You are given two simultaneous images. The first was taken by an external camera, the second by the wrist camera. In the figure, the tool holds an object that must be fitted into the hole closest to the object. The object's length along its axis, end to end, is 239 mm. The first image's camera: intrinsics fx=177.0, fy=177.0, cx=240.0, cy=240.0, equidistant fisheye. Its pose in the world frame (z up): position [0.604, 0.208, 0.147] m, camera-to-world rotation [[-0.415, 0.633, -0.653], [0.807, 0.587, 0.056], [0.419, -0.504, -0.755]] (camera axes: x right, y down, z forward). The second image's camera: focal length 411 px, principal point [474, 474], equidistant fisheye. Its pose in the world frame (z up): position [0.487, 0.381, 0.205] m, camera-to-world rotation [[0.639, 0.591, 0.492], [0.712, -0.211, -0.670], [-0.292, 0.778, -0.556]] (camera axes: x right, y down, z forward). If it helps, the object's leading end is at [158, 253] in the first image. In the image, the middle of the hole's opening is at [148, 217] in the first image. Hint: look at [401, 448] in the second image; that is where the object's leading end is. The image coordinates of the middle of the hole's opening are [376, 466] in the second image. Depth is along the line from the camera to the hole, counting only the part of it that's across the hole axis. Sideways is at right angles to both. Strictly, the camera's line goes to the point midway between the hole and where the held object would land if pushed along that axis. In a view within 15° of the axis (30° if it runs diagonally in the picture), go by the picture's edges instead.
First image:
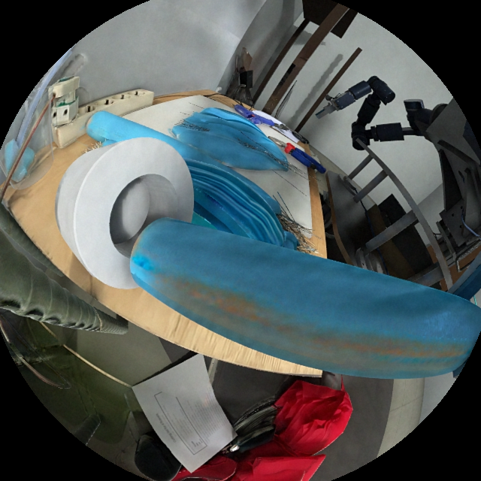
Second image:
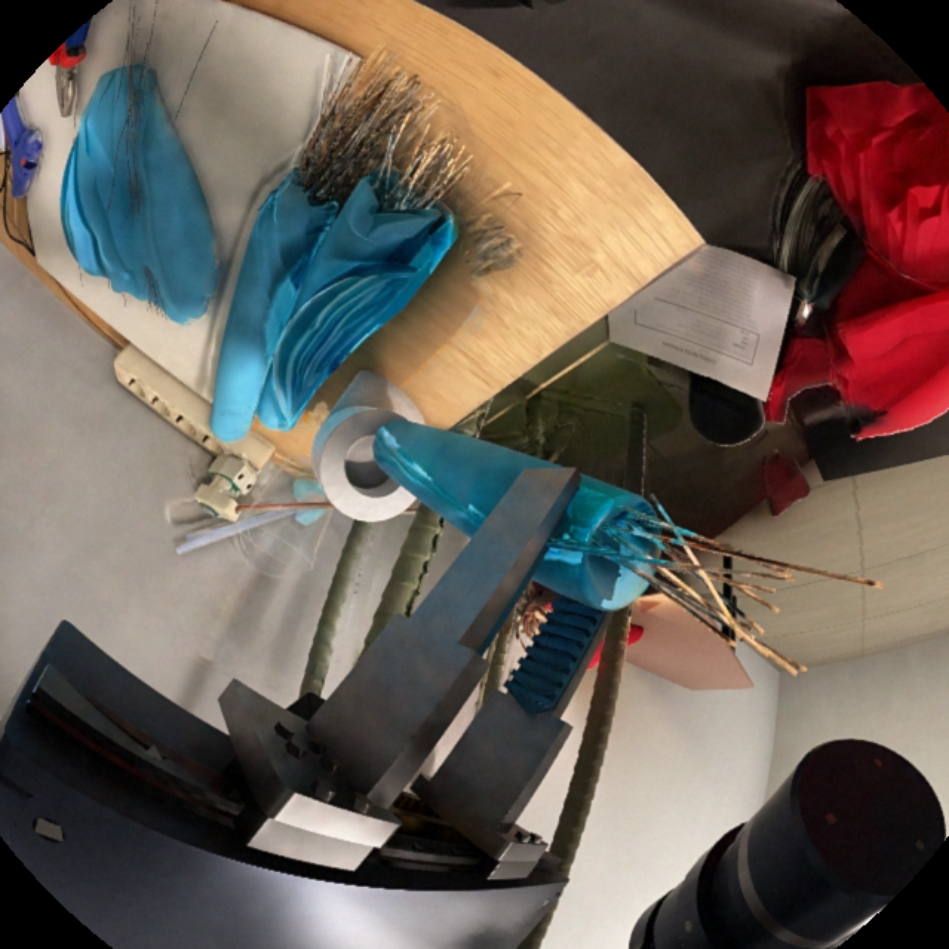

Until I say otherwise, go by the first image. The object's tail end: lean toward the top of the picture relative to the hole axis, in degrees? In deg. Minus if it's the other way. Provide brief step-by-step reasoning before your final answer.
Leading end at [158, 253]
50 mm back along its center line: [255, 290]
If it were straight, that would be at [254, 292]
The difference has a component of 2.2 px toward the top of the picture
At about 2.63 px/mm, that's 2.2 / 2.63 = 0.8 mm
Its tail end leans asin(0.8 / 50) = 1° that way, so its leading end points toward the bottom of the picture
=> 1

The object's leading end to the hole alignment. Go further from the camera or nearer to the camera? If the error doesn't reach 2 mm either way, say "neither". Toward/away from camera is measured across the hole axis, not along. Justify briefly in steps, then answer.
The first image: leading end at [158, 253], hole at [148, 217]
The second image: leading end at [401, 448], hole at [376, 466]
Let g be the gap along the axis, d the offset away from the first image's camera, and s the offset downward in the first image
s ≈ 14.0 mm
In the first image it looks 10.1 mm out along the axis: 0.65 g + 0.75 d - 0.1 s = 10.1
In the second image it looks -17.9 mm across the axis (down is positive): -0.86 d - 0.5 s = -17.9
Solving: g = 3.1 mm, d = 12.7 mm
=> Nearer
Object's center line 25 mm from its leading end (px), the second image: [414, 455]
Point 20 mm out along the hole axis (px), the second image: [385, 473]
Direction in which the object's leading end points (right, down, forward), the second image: [-0.46, -0.21, 0.86]
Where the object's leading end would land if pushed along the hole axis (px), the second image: [399, 448]
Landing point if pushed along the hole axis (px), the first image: [155, 251]

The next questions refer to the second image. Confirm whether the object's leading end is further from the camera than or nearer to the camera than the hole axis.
Further

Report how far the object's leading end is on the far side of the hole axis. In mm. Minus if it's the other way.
7.6

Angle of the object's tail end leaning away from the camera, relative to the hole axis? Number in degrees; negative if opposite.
-1
